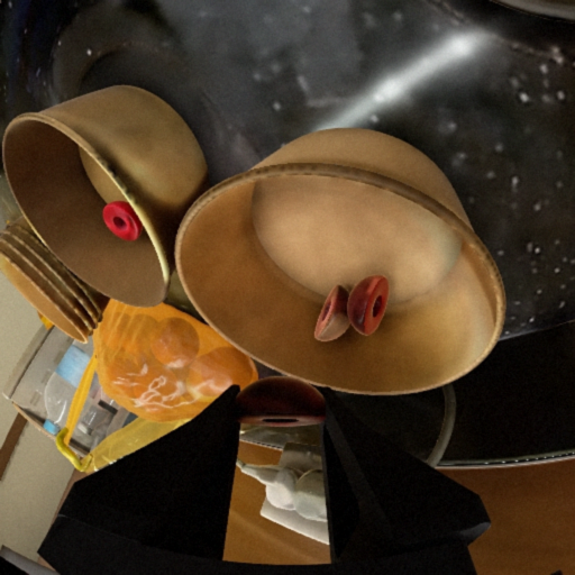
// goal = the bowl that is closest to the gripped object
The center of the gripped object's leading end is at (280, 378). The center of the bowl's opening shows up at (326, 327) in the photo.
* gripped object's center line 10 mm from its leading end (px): (280, 404)
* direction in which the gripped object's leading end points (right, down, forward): [-0.01, -0.84, 0.55]
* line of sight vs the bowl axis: 58.8°
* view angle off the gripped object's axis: 74.5°
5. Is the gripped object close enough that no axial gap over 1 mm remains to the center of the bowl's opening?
no
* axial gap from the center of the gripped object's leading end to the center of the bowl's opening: 26.7 mm
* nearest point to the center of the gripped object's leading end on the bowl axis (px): (307, 386)
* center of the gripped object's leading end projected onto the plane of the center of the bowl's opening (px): (301, 321)
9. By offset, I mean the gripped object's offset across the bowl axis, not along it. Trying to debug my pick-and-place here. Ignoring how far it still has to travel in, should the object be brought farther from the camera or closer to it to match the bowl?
Closer
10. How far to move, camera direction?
1.5 mm toward the camera.
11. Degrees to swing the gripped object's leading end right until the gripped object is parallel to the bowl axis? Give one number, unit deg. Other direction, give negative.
19.7
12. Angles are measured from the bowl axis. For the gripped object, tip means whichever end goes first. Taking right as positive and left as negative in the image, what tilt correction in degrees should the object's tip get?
19.7°
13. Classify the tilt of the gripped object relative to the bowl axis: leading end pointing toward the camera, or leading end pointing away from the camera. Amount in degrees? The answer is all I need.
3.6° toward
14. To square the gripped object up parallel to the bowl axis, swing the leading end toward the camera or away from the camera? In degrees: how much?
3.6° away
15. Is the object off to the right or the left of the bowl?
It's off to the left.
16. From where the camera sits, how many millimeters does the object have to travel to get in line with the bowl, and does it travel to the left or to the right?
10.5 mm, to the right
